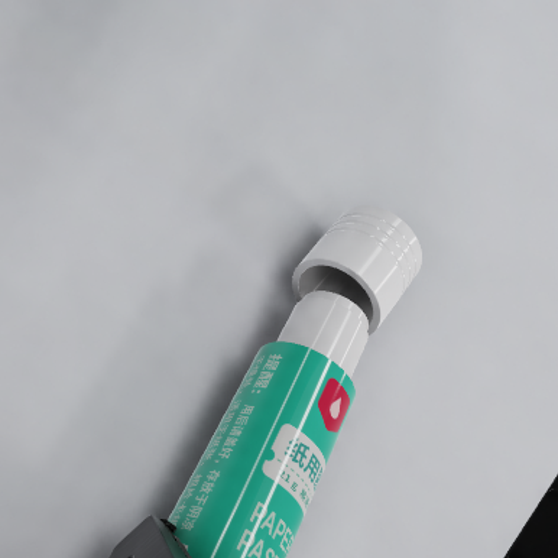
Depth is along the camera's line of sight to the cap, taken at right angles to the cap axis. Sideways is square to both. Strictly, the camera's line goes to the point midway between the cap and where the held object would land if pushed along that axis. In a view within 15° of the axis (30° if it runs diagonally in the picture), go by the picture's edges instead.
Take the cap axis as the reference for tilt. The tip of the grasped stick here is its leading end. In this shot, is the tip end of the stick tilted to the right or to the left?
It's tilted to the left.
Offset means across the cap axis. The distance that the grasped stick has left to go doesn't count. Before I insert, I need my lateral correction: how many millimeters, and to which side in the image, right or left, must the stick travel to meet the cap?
2.3 mm, left
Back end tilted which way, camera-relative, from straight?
Away from the camera.
